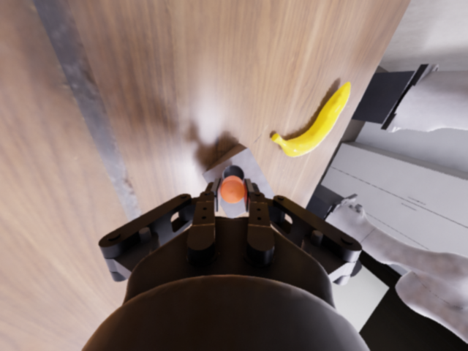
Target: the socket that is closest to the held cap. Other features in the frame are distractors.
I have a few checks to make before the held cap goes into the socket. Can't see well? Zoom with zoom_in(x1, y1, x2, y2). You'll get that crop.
zoom_in(180, 130, 280, 230)
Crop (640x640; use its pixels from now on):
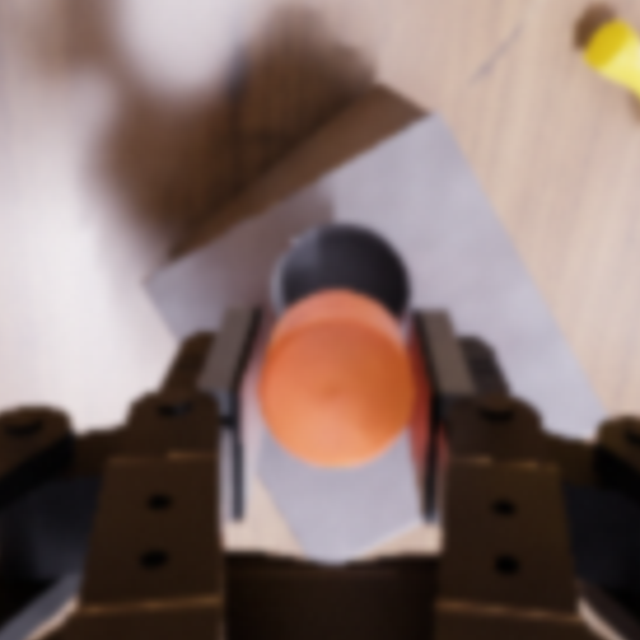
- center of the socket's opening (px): (340, 292)
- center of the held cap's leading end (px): (337, 359)
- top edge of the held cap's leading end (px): (337, 290)
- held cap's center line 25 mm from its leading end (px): (336, 395)
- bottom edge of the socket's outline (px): (340, 361)
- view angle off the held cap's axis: 14°
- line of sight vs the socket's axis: 10°
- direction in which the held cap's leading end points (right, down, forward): [0.00, -0.16, 0.99]
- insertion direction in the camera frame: [0.06, -0.15, 0.99]
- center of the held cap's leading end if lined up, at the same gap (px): (337, 300)
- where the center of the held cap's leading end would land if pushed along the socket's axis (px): (340, 349)
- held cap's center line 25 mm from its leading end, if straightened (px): (327, 394)

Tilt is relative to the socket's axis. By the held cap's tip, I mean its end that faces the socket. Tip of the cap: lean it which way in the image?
Right

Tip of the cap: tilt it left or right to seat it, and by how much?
Right by 3°

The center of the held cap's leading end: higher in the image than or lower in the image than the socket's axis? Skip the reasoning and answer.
lower

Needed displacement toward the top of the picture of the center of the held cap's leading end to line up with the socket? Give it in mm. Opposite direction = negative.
12
